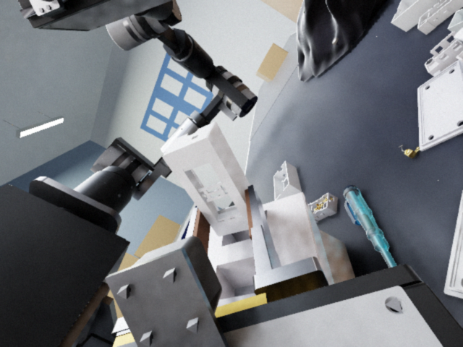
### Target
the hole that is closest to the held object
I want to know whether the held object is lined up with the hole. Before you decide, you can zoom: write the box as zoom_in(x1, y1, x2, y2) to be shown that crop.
zoom_in(120, 110, 300, 290)
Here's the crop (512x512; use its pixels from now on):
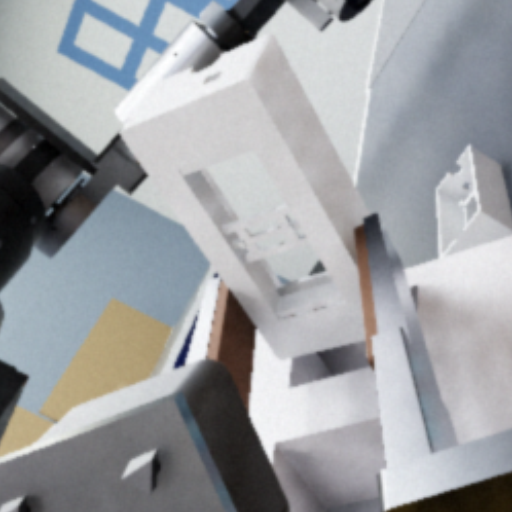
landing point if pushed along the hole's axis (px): (346, 327)
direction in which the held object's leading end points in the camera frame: [0.44, 0.78, 0.45]
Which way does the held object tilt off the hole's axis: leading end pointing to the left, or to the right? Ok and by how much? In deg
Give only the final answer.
left, 1°
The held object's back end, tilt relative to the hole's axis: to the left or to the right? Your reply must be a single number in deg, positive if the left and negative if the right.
-1
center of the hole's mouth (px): (352, 335)
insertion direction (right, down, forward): [0.45, 0.77, 0.44]
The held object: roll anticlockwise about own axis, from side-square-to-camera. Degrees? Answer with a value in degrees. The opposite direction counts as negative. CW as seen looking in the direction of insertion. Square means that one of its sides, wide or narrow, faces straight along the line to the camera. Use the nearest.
-28
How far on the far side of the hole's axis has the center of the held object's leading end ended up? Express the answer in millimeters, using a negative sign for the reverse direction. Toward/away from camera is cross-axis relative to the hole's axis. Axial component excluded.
4.6
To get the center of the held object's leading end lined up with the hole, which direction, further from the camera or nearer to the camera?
nearer
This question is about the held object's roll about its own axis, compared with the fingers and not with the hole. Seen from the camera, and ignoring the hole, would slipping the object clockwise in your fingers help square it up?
No
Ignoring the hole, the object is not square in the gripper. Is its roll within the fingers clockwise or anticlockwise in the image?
Clockwise
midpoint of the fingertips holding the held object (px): (303, 272)
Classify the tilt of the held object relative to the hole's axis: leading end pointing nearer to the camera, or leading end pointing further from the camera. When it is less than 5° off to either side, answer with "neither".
neither
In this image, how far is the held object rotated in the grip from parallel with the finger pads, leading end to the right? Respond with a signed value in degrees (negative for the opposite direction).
0
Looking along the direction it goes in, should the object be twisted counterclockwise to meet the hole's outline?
Yes.
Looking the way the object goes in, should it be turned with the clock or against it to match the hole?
Against it
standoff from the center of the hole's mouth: 3.9 mm
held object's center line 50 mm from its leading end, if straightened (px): (251, 177)
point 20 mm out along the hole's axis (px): (319, 284)
